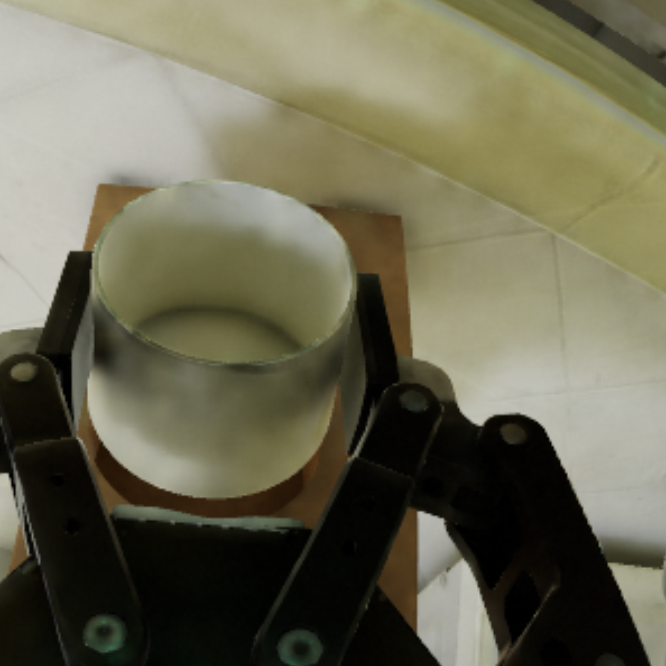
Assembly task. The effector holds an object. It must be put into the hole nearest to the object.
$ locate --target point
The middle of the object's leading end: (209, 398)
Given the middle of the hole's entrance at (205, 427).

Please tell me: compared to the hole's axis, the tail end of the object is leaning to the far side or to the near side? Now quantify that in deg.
near side, 1°
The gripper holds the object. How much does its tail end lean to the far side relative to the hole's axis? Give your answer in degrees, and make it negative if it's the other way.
-1
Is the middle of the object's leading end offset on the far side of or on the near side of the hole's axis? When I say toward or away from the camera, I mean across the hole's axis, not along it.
near side
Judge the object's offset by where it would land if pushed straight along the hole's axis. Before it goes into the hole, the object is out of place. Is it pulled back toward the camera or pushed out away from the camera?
Pulled back
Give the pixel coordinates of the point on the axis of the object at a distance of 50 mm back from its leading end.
(221, 276)
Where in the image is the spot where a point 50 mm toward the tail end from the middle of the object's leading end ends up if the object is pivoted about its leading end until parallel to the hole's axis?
(224, 272)
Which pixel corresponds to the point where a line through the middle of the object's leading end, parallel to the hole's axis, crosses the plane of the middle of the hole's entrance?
(203, 444)
